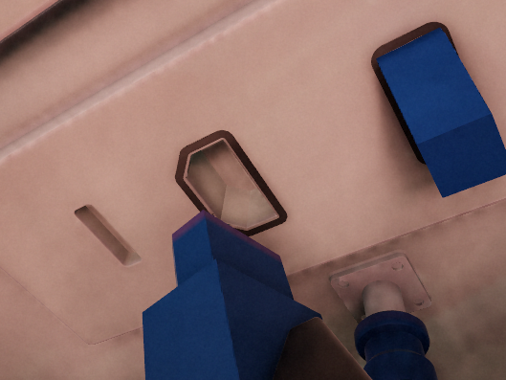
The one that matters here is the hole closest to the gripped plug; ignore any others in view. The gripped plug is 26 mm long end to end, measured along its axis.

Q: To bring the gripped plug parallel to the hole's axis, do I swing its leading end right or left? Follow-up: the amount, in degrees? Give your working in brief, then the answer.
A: Leading end at (223, 249)
10 mm back along its center line: (237, 311)
If it were straight, that would be at (215, 306)
The difference has a component of 22.9 px right
At about 7.96 px/mm, that's 22.9 / 7.96 = 2.9 mm
Its tail end leans asin(2.9 / 10) = 17° that way, so its leading end points left
So: 17° right
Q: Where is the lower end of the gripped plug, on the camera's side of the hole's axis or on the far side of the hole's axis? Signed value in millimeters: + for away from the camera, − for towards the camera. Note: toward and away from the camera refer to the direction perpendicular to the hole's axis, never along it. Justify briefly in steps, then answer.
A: Leading end at (223, 249), hole at (226, 190)
Gap along the axis ≈ 18.6 mm
Pushed straight in, it lands at (235, 174)
Its miss has a component of 18.1 px towards the camera
Scale that way ≈ 4.54 px/mm
Offset = 18.1 / 4.54 = 4.0 mm
So: -4.0
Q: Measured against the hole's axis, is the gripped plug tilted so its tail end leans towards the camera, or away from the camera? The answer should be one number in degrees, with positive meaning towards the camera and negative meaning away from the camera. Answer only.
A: -6
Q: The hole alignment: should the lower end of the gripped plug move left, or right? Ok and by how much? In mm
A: 1.0 mm left
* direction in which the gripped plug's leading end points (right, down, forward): [-0.19, -0.63, 0.75]
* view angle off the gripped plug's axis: 52°
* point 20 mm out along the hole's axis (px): (212, 275)
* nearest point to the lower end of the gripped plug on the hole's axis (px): (213, 268)
